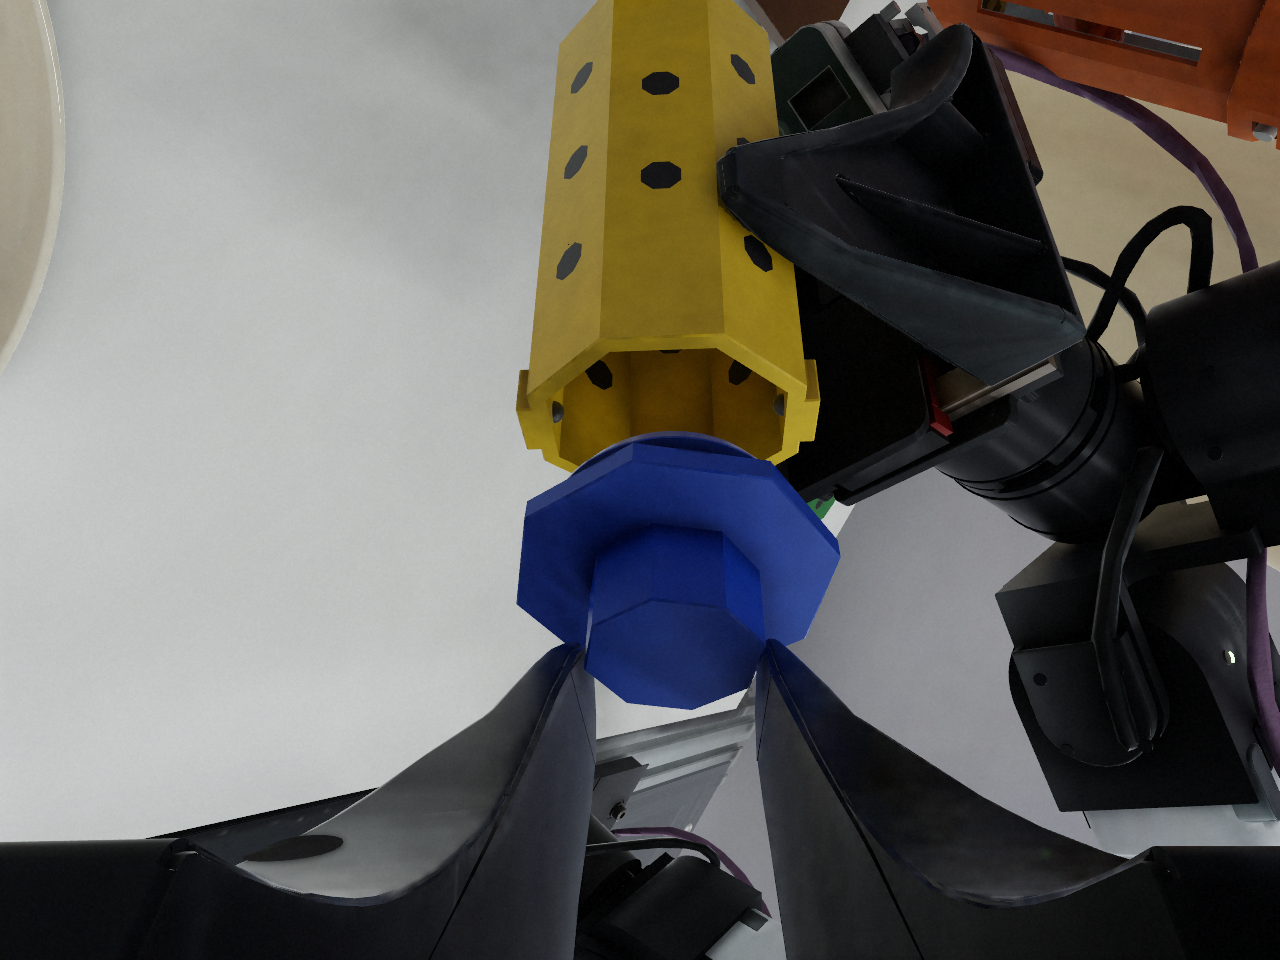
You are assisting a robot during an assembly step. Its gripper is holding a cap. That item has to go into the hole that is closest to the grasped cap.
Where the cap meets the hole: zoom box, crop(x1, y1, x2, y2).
crop(380, 260, 980, 860)
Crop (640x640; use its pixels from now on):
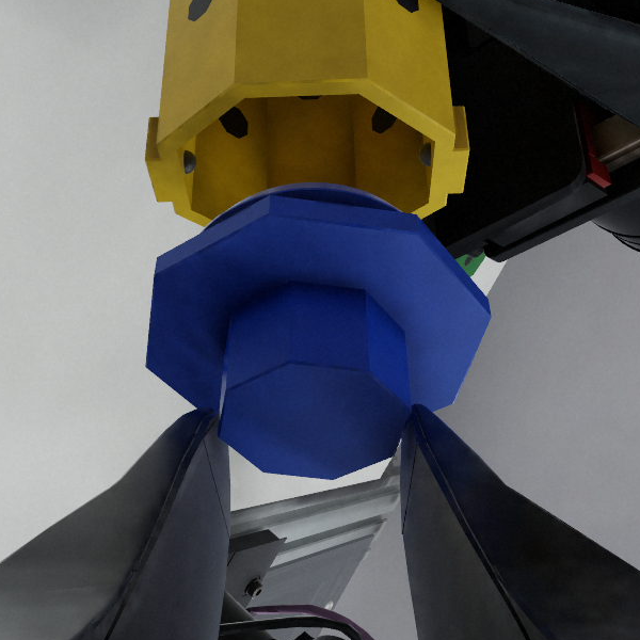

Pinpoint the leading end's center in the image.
x=312, y=269

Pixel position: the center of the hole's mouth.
x=306, y=177

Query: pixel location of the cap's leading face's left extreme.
x=194, y=269

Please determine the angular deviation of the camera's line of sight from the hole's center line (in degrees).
53.9 degrees

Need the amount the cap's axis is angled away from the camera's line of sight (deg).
44.4 degrees

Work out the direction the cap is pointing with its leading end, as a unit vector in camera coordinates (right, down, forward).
[0.03, -0.67, 0.74]

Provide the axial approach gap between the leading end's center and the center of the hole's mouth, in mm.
17.6 mm

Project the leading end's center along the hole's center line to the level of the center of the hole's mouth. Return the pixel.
x=311, y=175

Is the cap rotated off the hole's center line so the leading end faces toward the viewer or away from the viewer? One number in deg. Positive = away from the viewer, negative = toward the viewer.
14.6

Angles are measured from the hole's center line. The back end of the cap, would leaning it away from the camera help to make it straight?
Yes

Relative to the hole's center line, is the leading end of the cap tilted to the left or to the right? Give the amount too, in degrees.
Right, 0.6 degrees

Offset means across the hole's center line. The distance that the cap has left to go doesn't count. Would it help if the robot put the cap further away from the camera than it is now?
Yes
